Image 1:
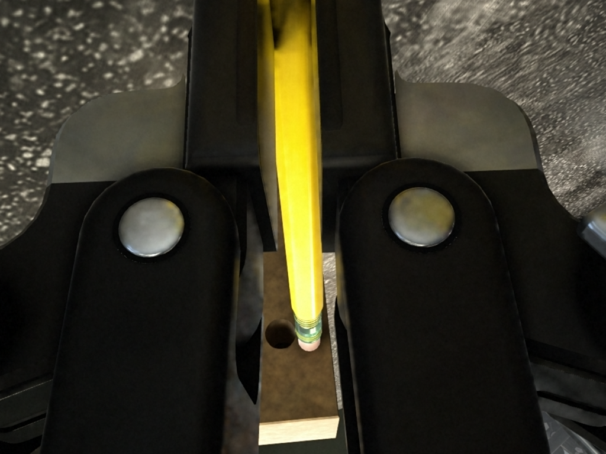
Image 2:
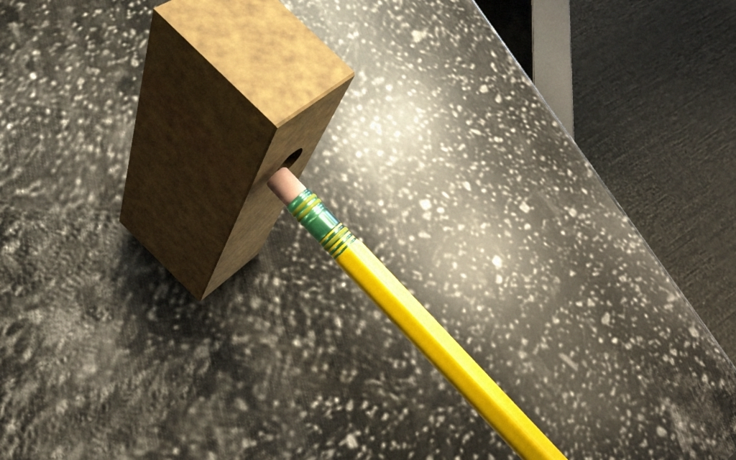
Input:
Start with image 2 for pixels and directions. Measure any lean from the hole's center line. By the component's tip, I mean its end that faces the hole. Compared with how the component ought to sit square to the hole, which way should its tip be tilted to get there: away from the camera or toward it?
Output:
Away from the camera
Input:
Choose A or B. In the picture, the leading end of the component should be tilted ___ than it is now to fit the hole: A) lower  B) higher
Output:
A
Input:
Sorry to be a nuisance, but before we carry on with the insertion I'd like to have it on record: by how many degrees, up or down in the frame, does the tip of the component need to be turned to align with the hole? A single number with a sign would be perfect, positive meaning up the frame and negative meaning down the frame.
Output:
-2.5°
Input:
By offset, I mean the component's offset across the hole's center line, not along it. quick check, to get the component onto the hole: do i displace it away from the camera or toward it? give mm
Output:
away from the camera, 8 mm
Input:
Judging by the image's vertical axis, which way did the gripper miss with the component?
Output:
Down
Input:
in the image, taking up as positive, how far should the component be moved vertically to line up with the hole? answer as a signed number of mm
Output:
+5 mm
